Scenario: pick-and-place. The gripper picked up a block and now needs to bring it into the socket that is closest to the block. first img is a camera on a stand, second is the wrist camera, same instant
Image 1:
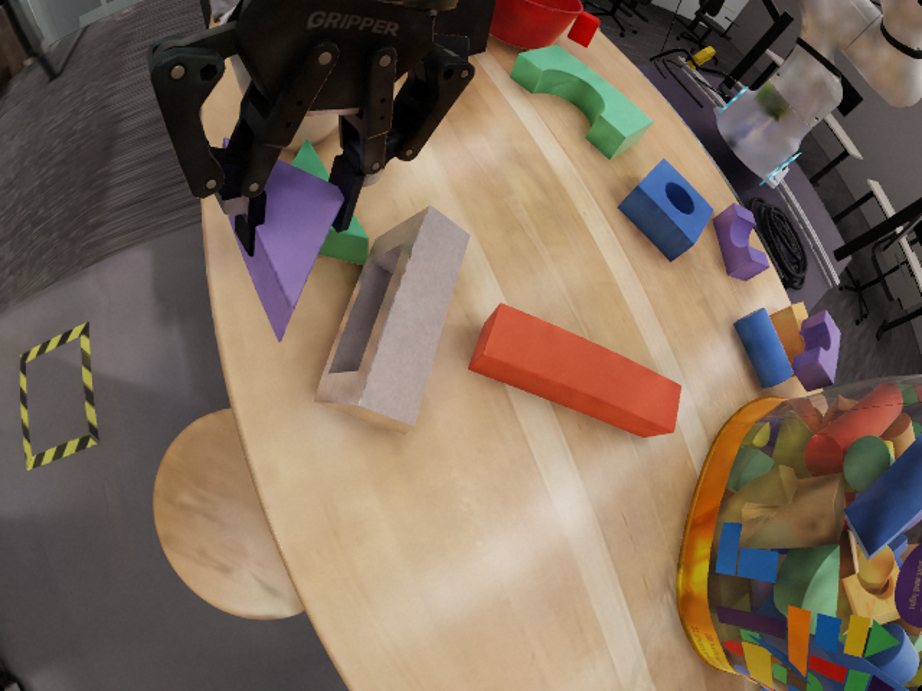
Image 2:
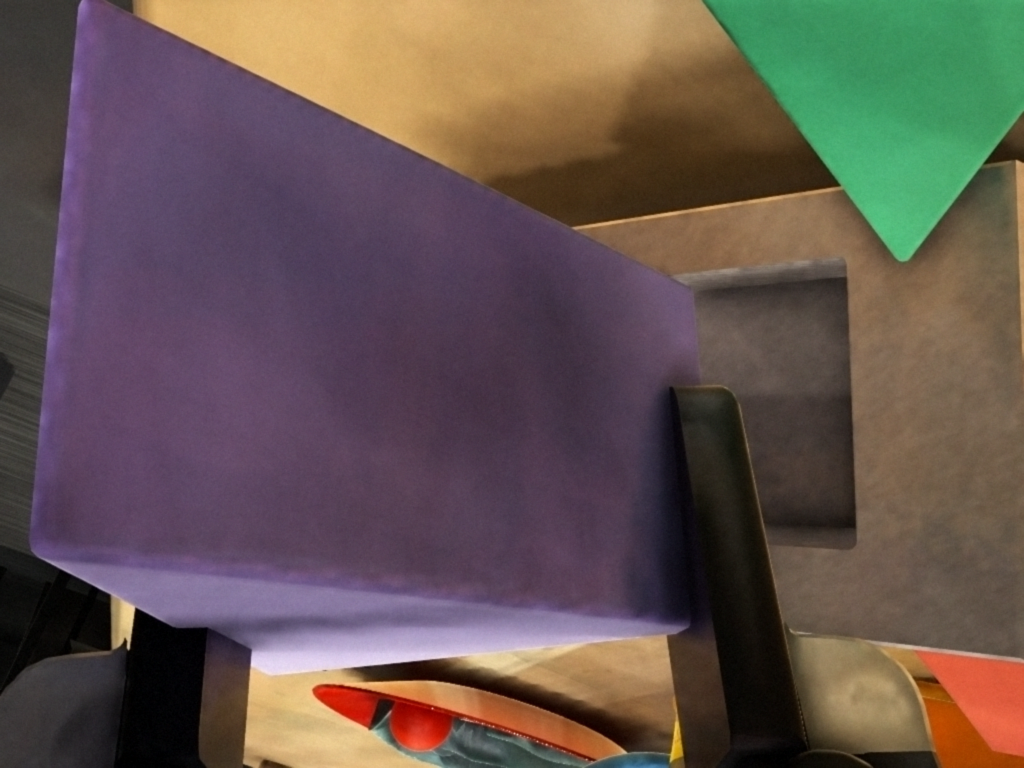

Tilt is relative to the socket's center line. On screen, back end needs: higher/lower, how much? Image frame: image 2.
Lower, 12°
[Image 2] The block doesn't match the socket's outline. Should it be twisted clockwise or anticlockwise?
clockwise
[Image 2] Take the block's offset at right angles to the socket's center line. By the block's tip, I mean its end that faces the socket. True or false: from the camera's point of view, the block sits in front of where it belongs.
True
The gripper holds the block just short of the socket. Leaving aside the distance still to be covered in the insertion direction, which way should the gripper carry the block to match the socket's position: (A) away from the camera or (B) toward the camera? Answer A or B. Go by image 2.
A
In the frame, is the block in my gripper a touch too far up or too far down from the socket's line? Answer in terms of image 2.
down
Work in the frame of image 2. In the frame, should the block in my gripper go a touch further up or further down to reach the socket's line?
up
